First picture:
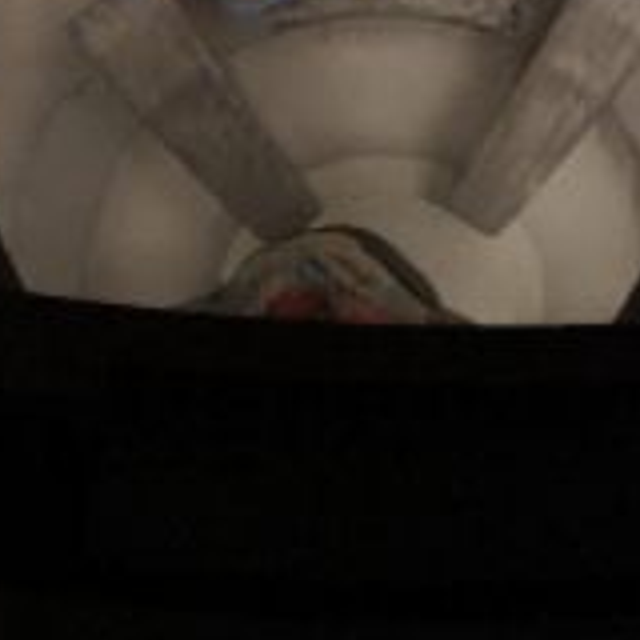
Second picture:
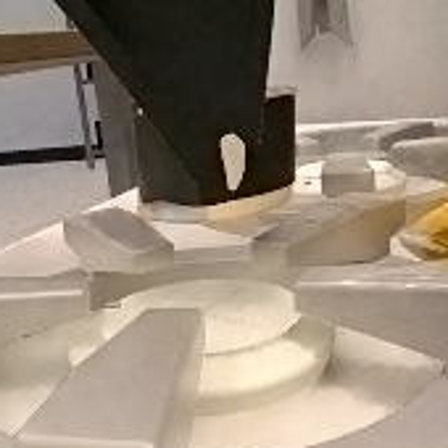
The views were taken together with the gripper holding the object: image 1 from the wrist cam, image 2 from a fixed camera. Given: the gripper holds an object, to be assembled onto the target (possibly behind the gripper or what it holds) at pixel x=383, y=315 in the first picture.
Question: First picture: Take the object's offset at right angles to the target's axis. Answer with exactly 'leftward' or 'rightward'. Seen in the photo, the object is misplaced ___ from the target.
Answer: leftward

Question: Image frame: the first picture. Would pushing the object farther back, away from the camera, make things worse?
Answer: No
